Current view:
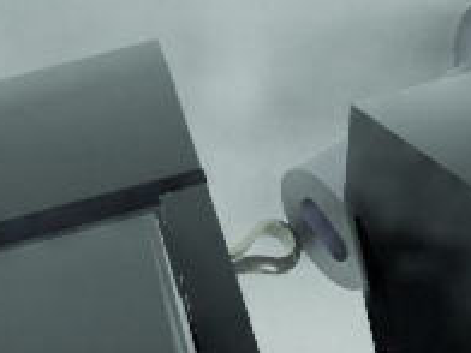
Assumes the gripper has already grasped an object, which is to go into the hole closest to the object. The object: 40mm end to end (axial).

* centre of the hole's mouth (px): [324, 229]
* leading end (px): [298, 237]
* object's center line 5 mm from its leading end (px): [259, 251]
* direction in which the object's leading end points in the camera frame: [0.87, -0.28, 0.39]
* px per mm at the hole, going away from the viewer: 3.9

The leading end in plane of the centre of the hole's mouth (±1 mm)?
yes
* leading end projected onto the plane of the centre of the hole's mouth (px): [298, 236]
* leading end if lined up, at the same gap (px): [323, 230]
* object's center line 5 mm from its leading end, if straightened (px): [263, 259]

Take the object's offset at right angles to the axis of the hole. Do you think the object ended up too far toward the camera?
No

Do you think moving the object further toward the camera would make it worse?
No

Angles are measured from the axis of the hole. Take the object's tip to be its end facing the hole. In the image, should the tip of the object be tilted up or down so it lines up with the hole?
up

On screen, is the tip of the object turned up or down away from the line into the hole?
down
